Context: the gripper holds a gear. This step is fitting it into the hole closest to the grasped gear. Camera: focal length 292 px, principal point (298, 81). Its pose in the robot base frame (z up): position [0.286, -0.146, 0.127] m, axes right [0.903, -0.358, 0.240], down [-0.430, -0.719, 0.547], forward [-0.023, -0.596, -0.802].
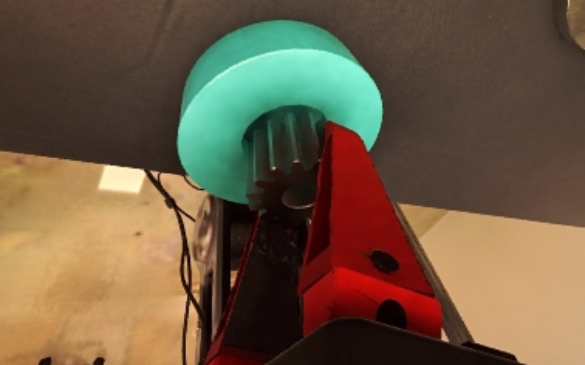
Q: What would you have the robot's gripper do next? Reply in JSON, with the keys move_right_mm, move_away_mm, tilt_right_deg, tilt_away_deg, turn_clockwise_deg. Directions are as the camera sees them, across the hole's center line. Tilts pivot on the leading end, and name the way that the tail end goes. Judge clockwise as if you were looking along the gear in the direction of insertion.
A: {"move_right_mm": -2.3, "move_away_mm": 2.1, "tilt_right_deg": 7, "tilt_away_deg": 0, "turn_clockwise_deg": 0}
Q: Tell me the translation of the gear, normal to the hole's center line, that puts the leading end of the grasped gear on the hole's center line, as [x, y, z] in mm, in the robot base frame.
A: [-2.6, -1.7, 0.0]
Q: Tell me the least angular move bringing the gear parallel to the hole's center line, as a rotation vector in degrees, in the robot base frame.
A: [1, 7, 0]
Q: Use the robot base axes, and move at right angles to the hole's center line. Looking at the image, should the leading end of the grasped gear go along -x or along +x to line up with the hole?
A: -x
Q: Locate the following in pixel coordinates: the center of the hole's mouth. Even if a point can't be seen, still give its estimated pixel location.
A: (287, 141)
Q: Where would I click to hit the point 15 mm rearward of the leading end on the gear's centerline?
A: (298, 174)
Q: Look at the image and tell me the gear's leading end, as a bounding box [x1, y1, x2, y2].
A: [247, 111, 340, 176]
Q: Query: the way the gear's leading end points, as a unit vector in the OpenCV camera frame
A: [-0.13, -0.58, 0.81]
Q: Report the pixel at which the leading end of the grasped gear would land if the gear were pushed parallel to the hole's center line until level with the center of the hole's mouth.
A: (291, 136)
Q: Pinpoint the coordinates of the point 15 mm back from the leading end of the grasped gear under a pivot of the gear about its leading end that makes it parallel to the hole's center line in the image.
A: (302, 172)
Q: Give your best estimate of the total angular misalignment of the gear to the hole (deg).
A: 7
